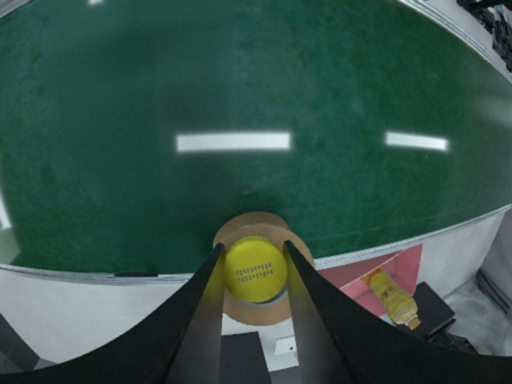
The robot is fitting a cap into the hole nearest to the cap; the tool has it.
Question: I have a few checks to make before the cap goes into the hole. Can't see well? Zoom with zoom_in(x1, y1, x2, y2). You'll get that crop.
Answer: zoom_in(160, 180, 340, 360)
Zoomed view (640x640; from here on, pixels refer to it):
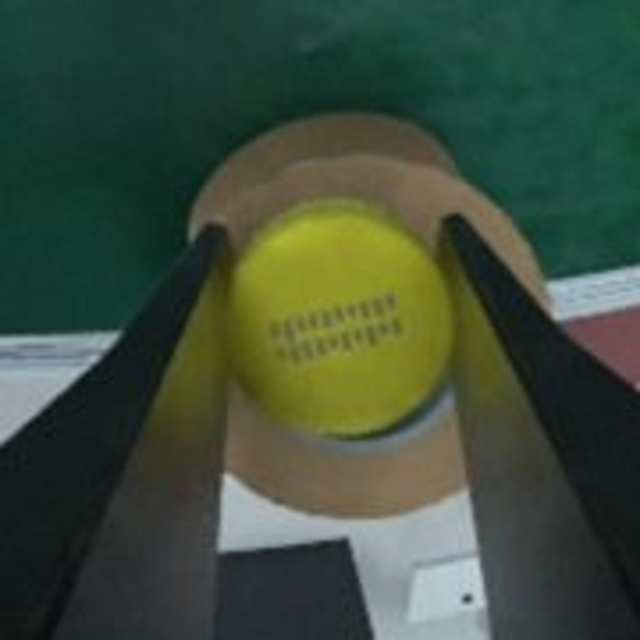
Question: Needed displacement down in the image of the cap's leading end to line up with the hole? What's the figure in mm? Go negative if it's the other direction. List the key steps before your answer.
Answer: Leading end at (337, 299), hole at (360, 349)
Gap along the axis ≈ 11.1 mm
Pushed straight in, it lands at (335, 285)
Its miss has a component of 63.6 px up in the image
Scale that way ≈ 5.74 px/mm
Offset = 63.6 / 5.74 = 11.1 mm
Answer: 11.1
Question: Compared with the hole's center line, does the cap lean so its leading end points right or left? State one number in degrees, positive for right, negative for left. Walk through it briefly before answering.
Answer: Leading end at (337, 299)
10 mm back along its center line: (337, 314)
If it were straight, that would be at (338, 314)
The difference has a component of 1.1 px left
At about 7.13 px/mm, that's 1.1 / 7.13 = 0.2 mm
Its tail end leans asin(0.2 / 10) = 1° that way, so its leading end points right
Answer: 1
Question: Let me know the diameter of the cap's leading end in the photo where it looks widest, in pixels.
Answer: 208
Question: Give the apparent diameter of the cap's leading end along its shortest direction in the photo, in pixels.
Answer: 199
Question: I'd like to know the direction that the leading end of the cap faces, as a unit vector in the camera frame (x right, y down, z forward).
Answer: [-0.01, 0.11, 0.99]
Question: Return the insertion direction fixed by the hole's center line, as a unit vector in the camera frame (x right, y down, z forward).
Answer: [-0.02, 0.10, 0.99]
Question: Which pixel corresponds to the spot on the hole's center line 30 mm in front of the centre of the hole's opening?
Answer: (371, 408)
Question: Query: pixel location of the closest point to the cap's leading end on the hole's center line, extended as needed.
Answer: (364, 368)
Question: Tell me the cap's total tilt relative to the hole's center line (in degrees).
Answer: 1
